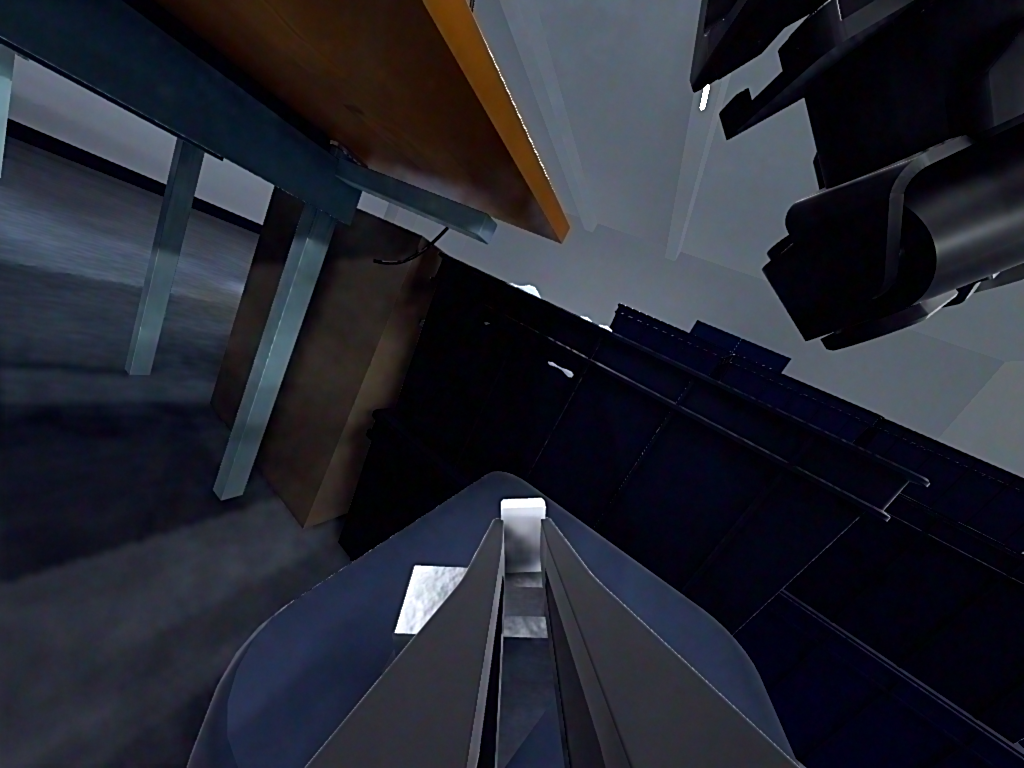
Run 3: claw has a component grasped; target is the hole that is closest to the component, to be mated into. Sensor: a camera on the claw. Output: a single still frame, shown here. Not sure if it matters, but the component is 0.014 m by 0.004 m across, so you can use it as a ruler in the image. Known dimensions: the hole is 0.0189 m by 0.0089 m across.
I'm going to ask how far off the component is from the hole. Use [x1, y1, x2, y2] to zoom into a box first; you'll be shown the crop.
[440, 490, 630, 680]
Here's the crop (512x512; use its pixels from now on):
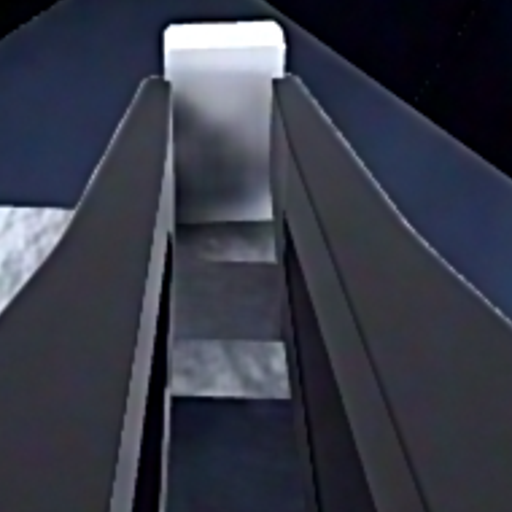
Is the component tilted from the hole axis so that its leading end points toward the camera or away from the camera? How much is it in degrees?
Toward, 4 degrees
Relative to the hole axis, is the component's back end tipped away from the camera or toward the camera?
Away
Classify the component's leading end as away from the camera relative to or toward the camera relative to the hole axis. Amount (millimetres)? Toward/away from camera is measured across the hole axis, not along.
Away, 10 mm
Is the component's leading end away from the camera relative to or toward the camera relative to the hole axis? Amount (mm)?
Away, 10 mm
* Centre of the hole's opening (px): x=221, y=298
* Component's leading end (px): x=224, y=207
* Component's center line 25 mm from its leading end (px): x=223, y=53
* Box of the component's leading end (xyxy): [170, 191, 279, 223]
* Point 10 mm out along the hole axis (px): x=229, y=245
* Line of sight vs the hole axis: 30 degrees
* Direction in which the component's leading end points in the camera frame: [0.02, 0.94, 0.34]
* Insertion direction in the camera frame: [-0.07, 0.91, 0.41]
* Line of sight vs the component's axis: 39 degrees
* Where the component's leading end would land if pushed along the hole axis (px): x=222, y=219
